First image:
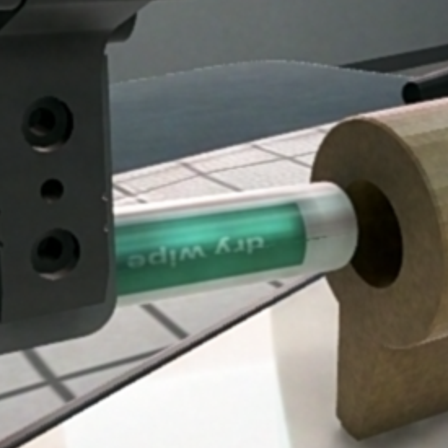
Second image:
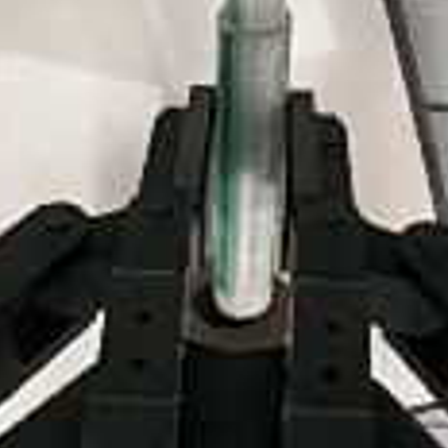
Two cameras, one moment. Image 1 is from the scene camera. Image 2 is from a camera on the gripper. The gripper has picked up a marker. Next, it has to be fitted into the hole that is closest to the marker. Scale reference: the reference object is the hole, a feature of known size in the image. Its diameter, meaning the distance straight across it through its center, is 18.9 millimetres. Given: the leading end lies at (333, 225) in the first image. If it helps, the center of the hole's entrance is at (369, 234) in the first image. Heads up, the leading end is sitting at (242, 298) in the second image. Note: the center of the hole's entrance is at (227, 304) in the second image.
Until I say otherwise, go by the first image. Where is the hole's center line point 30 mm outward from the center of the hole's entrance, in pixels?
(209, 273)
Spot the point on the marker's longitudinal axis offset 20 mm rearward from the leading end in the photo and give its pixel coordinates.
(233, 240)
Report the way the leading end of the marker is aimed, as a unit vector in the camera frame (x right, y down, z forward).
[0.89, -0.13, 0.44]
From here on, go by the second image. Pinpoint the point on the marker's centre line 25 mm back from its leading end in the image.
(245, 234)
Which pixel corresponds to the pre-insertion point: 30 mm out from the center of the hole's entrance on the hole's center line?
(240, 221)
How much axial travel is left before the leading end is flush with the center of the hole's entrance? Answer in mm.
4.7 mm
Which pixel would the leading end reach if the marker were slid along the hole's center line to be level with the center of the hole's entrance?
(240, 310)
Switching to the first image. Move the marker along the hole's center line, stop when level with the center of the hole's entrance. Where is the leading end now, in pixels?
(357, 219)
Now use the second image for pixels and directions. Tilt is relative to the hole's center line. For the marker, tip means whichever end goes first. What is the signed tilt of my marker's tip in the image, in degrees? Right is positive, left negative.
4.1°
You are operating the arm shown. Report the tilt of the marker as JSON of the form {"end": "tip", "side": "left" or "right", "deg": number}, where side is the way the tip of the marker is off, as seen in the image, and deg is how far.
{"end": "tip", "side": "right", "deg": 4.1}
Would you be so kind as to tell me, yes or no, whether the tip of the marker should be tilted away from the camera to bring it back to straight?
No
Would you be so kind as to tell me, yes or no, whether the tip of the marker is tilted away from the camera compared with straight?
Yes
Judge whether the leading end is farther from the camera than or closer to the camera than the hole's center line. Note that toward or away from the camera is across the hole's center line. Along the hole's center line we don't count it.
Closer
